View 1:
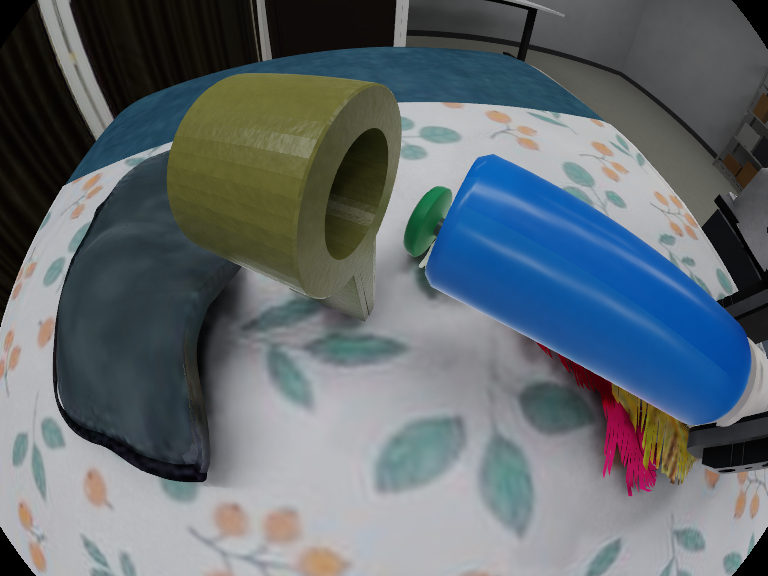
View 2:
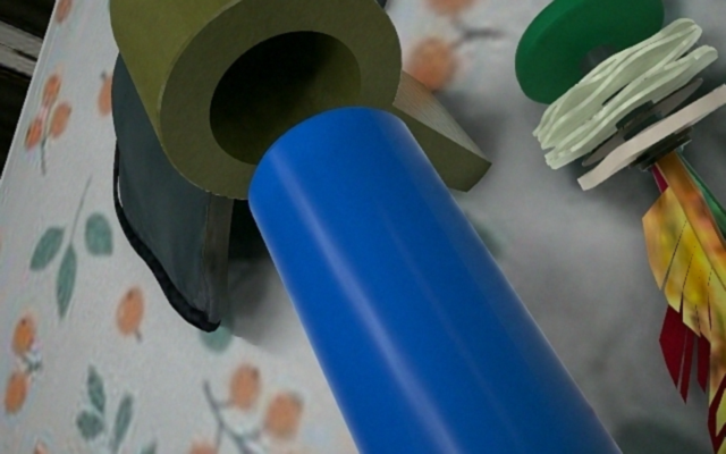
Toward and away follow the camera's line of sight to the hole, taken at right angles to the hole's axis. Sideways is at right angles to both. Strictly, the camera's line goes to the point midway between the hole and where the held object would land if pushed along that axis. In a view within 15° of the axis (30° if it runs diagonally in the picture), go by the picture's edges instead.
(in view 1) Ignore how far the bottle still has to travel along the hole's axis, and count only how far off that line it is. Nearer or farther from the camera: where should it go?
farther

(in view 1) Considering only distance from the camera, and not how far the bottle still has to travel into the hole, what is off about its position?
It is too close to the camera

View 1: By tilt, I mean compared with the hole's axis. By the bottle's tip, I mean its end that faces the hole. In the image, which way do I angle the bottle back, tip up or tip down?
Tip down

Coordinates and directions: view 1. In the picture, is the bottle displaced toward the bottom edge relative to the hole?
No

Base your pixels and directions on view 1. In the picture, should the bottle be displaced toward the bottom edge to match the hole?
Yes

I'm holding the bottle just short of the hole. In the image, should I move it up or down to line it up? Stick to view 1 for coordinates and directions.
down
